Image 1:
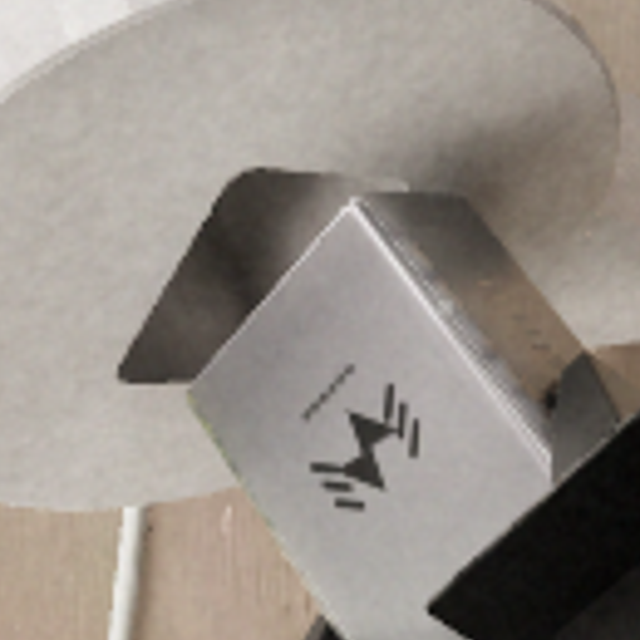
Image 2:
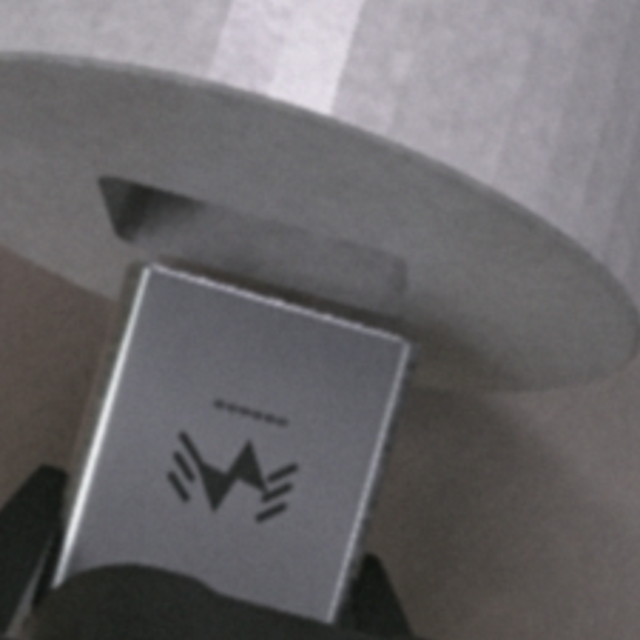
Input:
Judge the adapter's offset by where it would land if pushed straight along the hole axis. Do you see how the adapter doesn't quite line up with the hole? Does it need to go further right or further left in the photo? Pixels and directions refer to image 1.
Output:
It needs to go further left.
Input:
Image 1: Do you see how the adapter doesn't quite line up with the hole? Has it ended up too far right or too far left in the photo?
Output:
It's ended up too far right.
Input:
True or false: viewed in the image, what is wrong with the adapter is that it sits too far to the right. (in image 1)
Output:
True
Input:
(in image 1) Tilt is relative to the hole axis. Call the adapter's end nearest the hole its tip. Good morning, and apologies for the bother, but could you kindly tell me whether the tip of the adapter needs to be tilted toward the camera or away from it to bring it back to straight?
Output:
Away
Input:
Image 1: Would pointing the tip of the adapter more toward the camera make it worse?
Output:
Yes
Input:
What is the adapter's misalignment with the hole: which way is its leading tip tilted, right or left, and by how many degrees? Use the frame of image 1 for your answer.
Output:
Left, 10 degrees
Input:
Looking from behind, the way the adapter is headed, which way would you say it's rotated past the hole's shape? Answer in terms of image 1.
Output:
Clockwise.
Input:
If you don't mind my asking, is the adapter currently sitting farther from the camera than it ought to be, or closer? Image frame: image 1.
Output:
farther
